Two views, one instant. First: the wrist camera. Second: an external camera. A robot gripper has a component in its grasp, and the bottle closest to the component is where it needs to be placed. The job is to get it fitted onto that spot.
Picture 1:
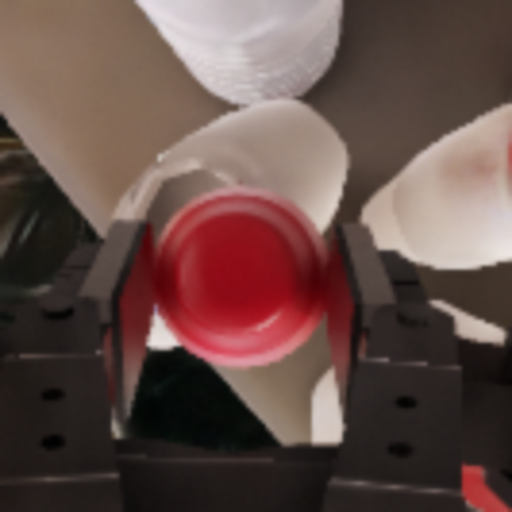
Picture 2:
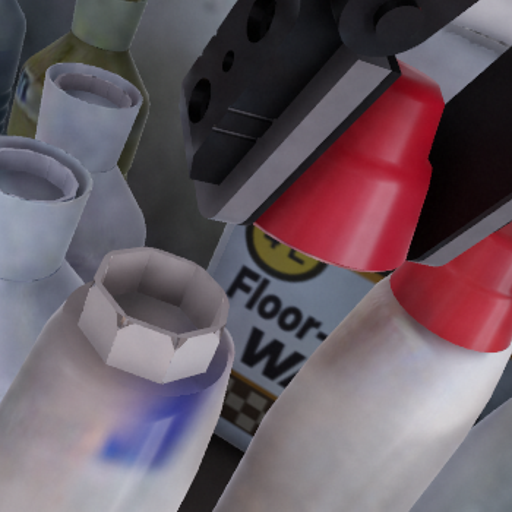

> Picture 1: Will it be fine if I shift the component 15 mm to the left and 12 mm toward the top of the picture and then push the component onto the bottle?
Not yet. Swing the component's rear end 4 deg to the left and 3 deg toward the bottom of the picture, pivoting on its leading end. Then make that move, and guide it straight on.
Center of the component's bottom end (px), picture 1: (240, 276)
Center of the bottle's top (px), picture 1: (188, 218)
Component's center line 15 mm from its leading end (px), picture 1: (238, 275)
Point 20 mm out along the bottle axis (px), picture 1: (173, 216)
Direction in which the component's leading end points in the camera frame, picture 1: [0.01, 0.15, 0.99]
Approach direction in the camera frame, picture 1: [0.07, 0.10, 0.99]
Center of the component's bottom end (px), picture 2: (309, 215)
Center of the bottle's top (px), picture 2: (163, 288)
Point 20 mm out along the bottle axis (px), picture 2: (197, 204)
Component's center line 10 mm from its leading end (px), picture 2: (335, 164)
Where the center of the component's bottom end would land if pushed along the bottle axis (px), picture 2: (250, 333)
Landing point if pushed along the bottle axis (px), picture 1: (252, 271)
